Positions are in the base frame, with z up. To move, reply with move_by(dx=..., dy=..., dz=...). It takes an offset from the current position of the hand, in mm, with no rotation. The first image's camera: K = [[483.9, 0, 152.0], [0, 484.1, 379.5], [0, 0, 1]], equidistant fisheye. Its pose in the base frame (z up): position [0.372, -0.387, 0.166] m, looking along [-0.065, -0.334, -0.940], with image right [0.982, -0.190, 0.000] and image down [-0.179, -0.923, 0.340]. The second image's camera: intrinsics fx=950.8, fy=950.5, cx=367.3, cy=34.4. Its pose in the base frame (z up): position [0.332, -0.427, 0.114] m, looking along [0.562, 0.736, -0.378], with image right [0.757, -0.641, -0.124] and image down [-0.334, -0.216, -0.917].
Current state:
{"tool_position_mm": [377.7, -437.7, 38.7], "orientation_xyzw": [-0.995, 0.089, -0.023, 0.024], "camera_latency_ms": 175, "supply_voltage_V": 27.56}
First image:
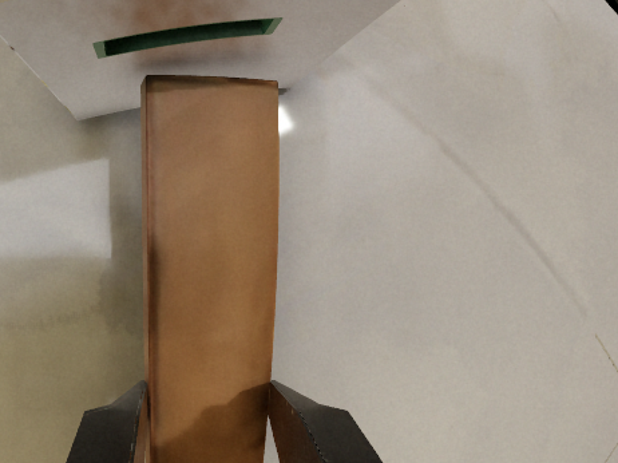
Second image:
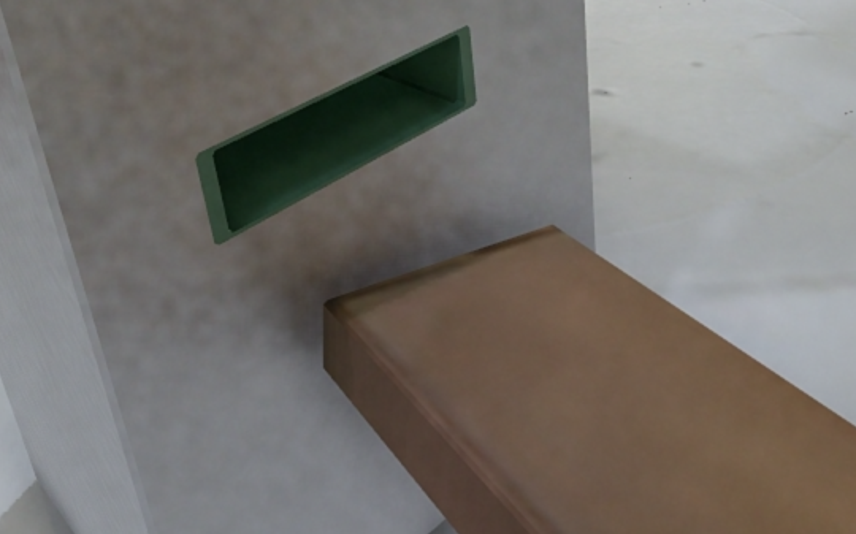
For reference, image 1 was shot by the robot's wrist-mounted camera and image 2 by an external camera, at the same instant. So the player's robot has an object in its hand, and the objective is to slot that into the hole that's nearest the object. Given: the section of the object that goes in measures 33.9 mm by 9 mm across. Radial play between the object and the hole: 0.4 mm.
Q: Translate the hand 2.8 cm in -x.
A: move_by(dx=-28.0, dy=0.0, dz=0.0)

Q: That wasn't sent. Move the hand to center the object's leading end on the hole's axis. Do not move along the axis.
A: move_by(dx=-6.5, dy=0.0, dz=23.6)
